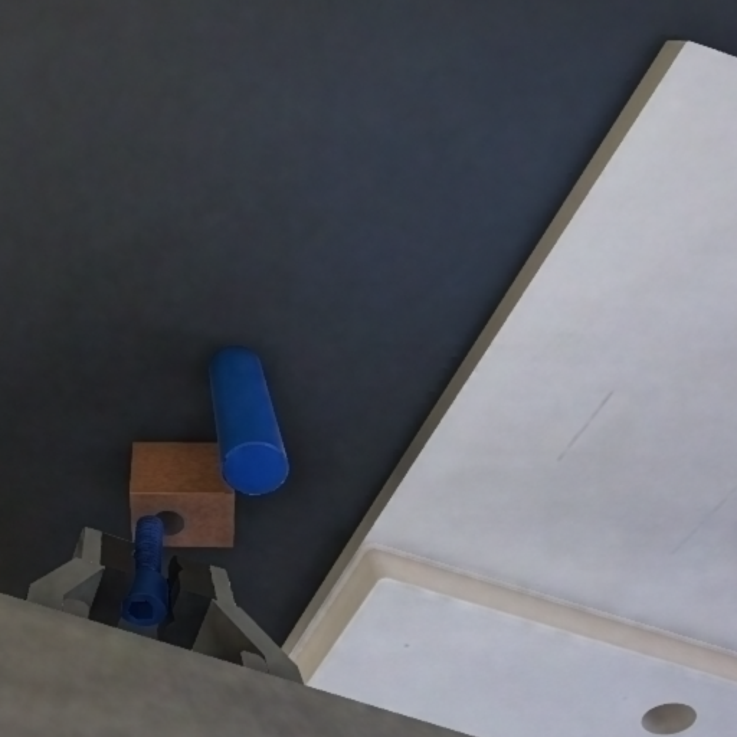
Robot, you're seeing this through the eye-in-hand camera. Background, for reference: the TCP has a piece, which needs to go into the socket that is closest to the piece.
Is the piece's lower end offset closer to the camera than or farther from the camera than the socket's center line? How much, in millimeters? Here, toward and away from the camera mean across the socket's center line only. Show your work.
Leading end at (150, 525), socket at (168, 523)
Gap along the axis ≈ 6.8 mm
Pushed straight in, it lands at (150, 509)
Its miss has a component of 13.5 px closer to the camera
Scale that way ≈ 2.51 px/mm
Offset = 13.5 / 2.51 = 5.4 mm
Answer: 5.4 mm closer
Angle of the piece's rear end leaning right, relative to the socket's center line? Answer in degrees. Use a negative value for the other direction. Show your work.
Leading end at (150, 525)
20 mm back along its center line: (146, 583)
If it were straight, that would be at (148, 579)
The difference has a component of 2.2 px left
At about 3.73 px/mm, that's 2.2 / 3.73 = 0.6 mm
Its rear end leans asin(0.6 / 20) = 2° that way, so its leading end points right
Answer: -2
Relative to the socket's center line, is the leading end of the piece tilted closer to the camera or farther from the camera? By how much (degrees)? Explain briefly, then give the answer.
Leading end at (150, 525)
20 mm back along its center line: (146, 583)
If it were straight, that would be at (148, 579)
The difference has a component of 3.6 px farther from the camera
At about 2.73 px/mm, that's 3.6 / 2.73 = 1.3 mm
Its rear end leans asin(1.3 / 20) = 4° that way, so its leading end points closer to the camera
Answer: 4° closer
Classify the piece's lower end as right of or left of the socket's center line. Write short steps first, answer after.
Leading end at (150, 525), socket at (168, 523)
Gap along the axis ≈ 6.8 mm
Pushed straight in, it lands at (150, 509)
Its miss has a component of 17.6 px left
Scale that way ≈ 3.26 px/mm
Offset = 17.6 / 3.26 = 5.4 mm
Answer: Left
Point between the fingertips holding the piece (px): (145, 566)
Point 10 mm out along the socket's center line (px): (168, 548)
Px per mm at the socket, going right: 3.2
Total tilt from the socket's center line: 4°
